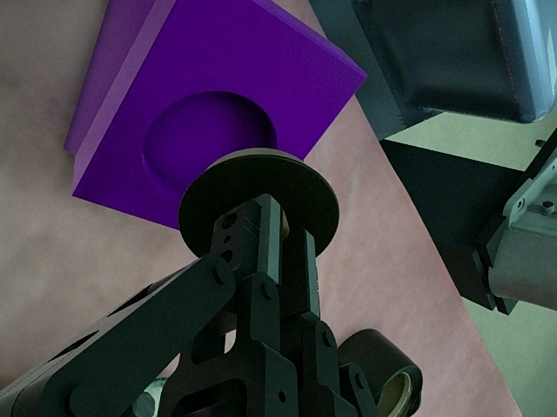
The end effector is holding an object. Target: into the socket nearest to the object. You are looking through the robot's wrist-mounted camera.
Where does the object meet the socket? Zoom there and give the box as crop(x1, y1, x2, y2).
crop(40, 0, 380, 340)
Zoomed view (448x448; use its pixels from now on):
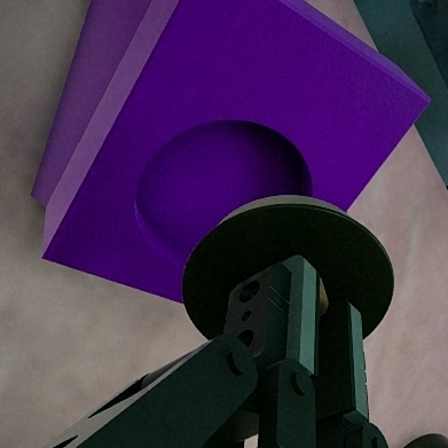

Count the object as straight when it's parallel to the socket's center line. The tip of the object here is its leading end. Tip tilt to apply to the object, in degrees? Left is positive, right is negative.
+12°

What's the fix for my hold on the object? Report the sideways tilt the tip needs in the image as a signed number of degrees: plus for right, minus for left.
-12°

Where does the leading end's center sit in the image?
[287, 264]

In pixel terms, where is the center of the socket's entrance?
[226, 203]

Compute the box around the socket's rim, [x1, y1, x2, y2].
[134, 119, 311, 273]

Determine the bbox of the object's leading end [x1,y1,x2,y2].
[203, 193, 369, 324]

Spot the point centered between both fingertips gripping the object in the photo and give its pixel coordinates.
[300, 315]

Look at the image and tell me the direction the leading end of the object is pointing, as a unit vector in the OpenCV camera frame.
[-0.07, -0.64, 0.77]

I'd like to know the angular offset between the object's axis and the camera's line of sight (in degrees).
39°

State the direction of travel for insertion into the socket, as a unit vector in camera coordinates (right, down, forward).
[-0.27, -0.61, 0.74]

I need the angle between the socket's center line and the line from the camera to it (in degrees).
33°

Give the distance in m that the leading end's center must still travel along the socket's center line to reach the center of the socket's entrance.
0.0386 m

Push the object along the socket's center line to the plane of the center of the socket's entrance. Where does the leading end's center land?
[260, 197]

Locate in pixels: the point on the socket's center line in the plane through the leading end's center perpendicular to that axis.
[248, 271]

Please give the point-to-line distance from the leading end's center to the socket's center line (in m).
0.0118 m
